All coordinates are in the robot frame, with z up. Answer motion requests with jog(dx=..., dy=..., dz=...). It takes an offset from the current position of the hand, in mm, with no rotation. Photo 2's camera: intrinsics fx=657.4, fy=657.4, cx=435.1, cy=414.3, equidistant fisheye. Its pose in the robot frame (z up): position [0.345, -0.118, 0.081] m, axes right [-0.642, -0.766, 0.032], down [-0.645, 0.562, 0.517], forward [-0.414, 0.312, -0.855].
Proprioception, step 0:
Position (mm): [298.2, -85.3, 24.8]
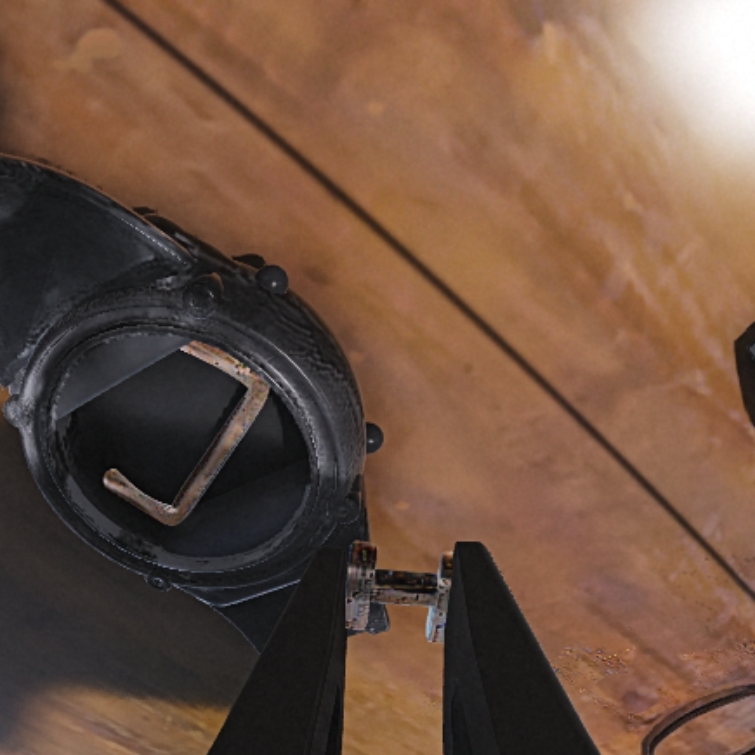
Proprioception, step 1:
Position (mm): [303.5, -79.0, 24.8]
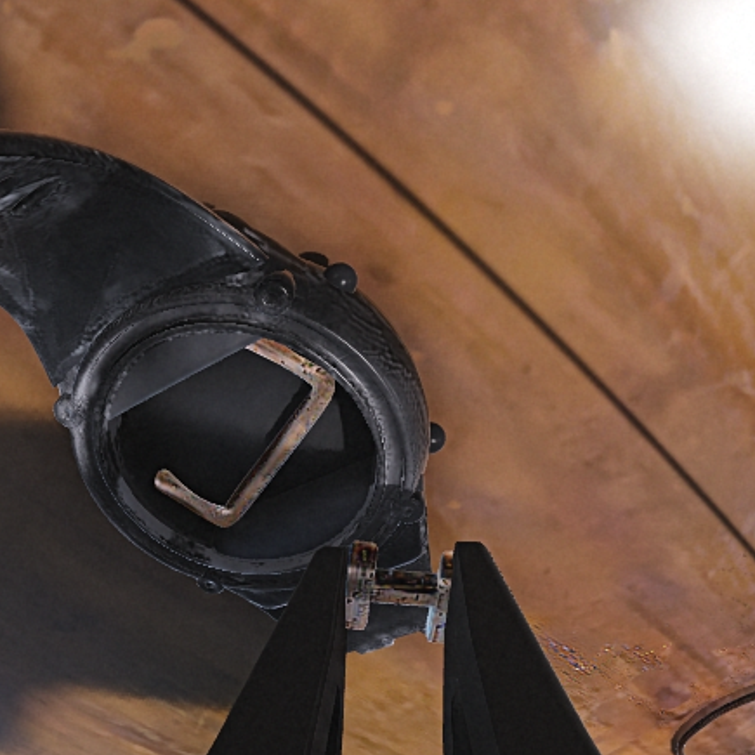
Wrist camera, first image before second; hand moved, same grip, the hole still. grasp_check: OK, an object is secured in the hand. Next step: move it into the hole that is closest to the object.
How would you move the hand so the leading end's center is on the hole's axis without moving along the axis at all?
jog(dx=23.3, dy=7.3, dz=0.0)
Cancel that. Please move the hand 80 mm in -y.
jog(dx=0.0, dy=-80.0, dz=0.0)
